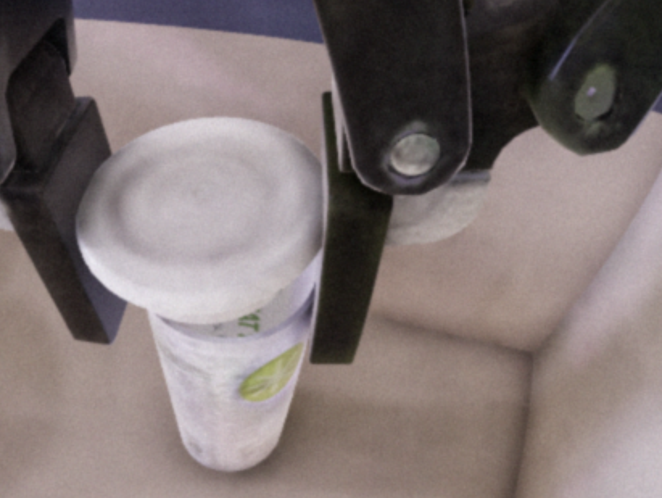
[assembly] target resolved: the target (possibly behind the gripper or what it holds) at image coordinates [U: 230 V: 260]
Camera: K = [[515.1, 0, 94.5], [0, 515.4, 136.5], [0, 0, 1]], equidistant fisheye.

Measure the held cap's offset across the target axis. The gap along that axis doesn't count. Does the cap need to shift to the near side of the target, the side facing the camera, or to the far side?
far
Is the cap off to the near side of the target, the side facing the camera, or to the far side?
near
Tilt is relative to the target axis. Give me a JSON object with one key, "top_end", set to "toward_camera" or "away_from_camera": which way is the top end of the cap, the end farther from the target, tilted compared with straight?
{"top_end": "away_from_camera"}
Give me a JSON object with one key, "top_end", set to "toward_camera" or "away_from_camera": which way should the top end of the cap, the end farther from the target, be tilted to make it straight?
{"top_end": "toward_camera"}
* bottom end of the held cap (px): x=209, y=245
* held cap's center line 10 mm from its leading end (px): x=201, y=196
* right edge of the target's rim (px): x=317, y=252
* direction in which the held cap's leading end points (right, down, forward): [0.26, 0.79, 0.56]
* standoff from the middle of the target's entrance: 0.64 cm
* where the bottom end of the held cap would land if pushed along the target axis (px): x=211, y=269
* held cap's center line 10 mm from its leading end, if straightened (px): x=205, y=198
